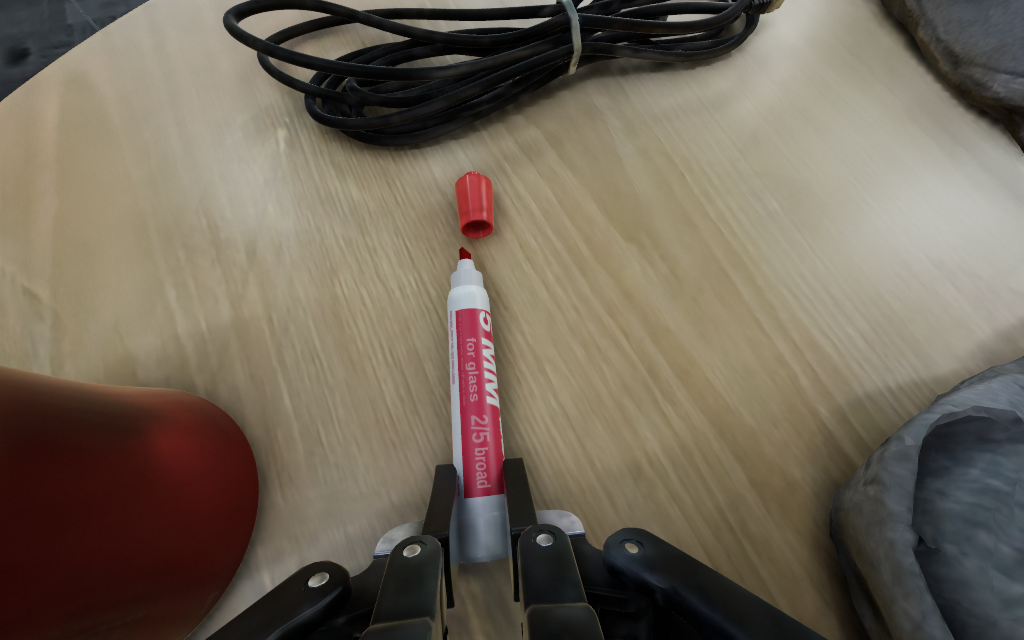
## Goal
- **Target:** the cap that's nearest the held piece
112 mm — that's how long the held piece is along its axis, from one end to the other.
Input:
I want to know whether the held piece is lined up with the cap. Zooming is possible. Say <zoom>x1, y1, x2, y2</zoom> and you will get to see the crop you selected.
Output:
<zoom>360, 140, 520, 300</zoom>
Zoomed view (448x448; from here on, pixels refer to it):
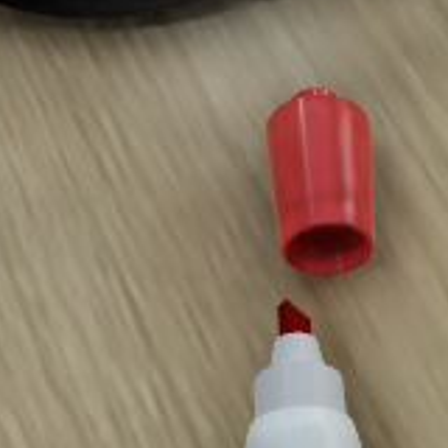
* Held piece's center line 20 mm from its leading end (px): [296, 425]
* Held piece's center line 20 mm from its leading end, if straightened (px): [296, 425]
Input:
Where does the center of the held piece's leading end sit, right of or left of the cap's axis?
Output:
Left
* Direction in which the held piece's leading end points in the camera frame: [-0.10, -0.92, 0.37]
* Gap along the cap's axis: 1.37 cm
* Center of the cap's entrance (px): [327, 250]
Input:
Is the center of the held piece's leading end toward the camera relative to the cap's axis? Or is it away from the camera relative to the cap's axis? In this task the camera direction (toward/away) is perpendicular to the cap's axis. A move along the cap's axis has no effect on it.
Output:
Toward
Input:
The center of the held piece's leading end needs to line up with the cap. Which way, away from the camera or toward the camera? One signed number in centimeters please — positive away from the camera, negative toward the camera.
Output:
0.66
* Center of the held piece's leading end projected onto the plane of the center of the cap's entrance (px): [283, 227]
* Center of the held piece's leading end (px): [288, 304]
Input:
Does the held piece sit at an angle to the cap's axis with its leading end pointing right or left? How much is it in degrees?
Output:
0°
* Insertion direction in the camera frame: [-0.10, -0.93, 0.36]
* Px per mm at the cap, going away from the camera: 3.6
